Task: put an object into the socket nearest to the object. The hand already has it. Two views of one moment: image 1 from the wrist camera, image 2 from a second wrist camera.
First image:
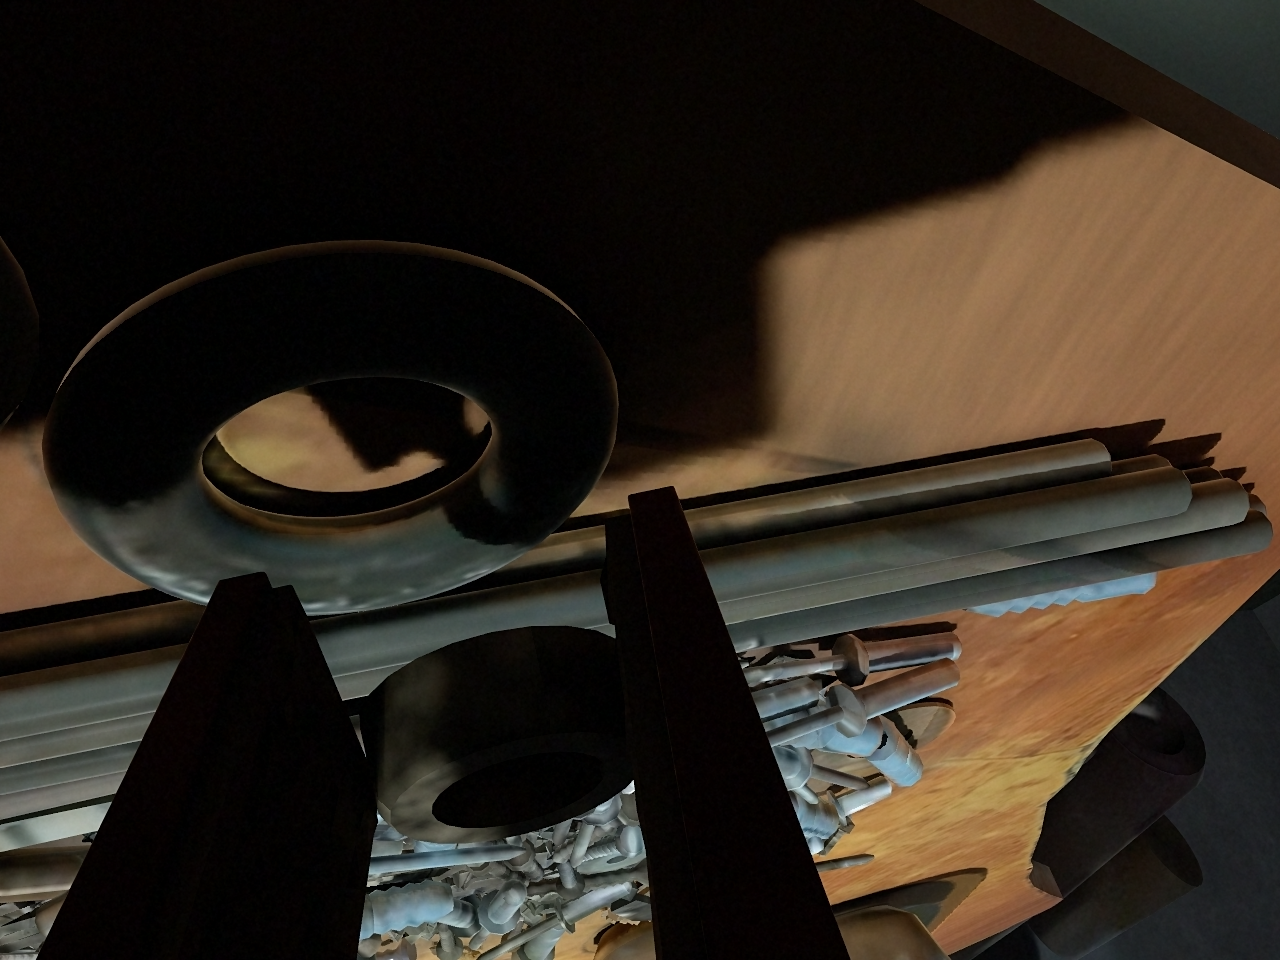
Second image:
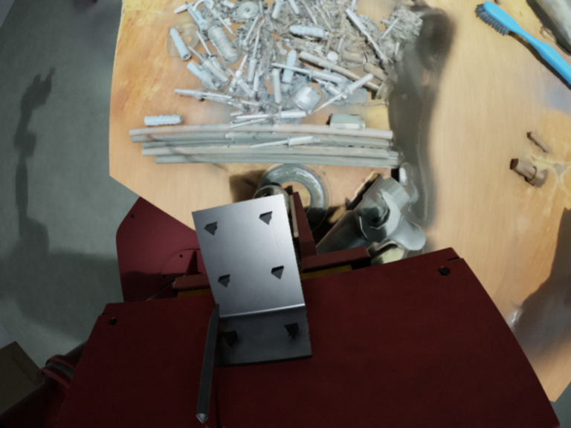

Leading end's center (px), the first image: [499, 697]
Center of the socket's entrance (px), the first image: [358, 496]
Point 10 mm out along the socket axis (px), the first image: [373, 588]
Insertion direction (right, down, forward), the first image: [-0.26, -0.81, 0.53]
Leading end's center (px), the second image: [272, 203]
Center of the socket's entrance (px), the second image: [290, 201]
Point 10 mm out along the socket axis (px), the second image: [289, 202]
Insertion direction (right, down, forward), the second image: [0.14, -0.11, 0.98]
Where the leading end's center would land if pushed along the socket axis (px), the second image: [278, 201]
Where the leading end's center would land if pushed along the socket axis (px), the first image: [453, 477]
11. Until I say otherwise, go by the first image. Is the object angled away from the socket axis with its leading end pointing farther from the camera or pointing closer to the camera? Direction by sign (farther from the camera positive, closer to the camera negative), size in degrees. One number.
2
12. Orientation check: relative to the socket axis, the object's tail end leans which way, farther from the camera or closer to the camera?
Closer
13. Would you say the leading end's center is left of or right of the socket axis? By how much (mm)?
8.8 mm right
